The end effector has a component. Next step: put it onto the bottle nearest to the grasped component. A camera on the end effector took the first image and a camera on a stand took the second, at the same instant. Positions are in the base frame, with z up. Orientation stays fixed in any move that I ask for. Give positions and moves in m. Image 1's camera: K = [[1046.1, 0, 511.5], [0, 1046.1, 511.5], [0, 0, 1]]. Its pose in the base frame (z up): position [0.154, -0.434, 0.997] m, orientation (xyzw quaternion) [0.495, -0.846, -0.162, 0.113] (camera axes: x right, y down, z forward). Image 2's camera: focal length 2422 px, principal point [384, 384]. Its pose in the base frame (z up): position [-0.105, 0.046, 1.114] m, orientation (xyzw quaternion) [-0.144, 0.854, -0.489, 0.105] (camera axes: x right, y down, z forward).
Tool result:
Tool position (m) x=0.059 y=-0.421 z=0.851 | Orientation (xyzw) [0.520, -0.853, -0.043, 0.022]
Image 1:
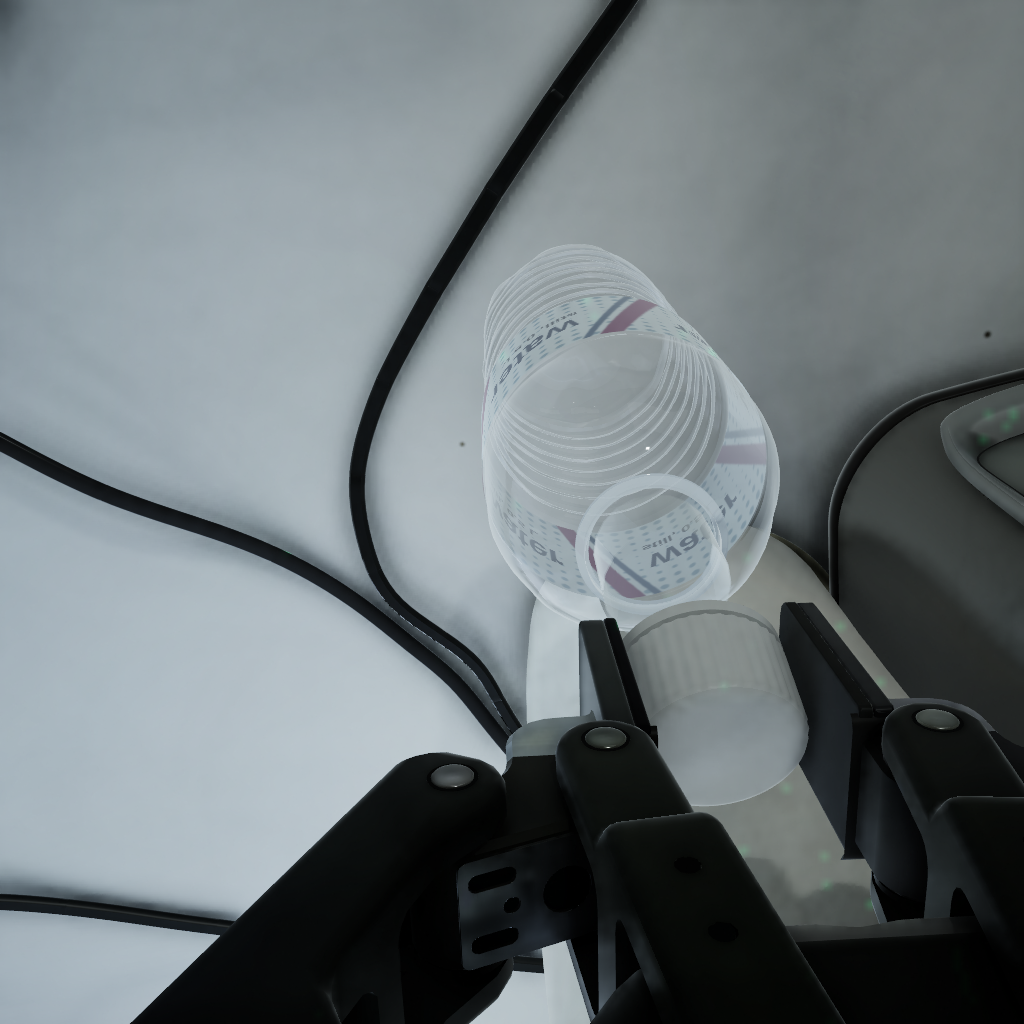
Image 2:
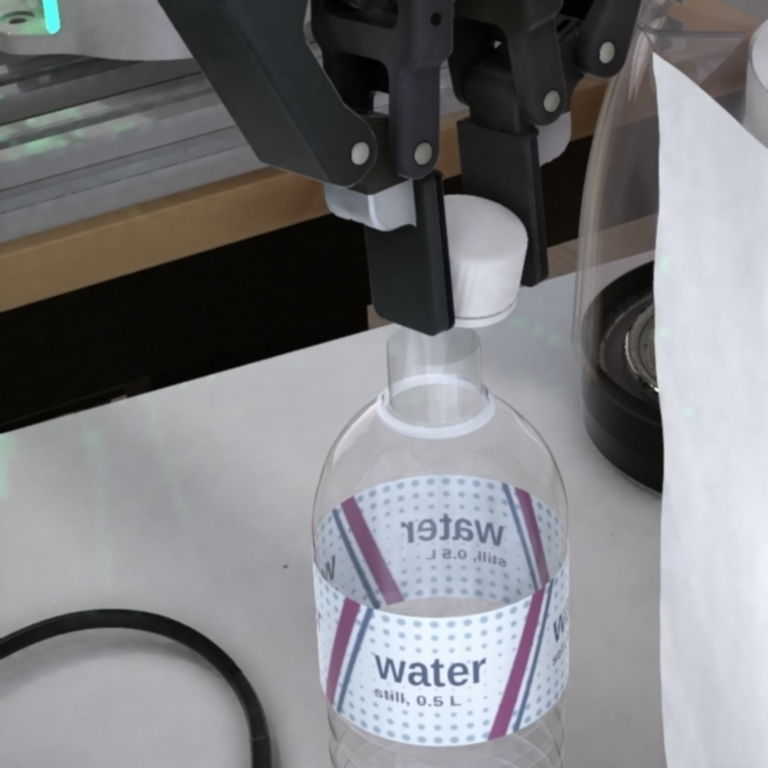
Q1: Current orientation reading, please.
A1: [0.520, -0.853, -0.043, 0.022]

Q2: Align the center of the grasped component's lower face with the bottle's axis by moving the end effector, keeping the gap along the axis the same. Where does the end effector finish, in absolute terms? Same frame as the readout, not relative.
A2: x=0.066 y=-0.422 z=0.851
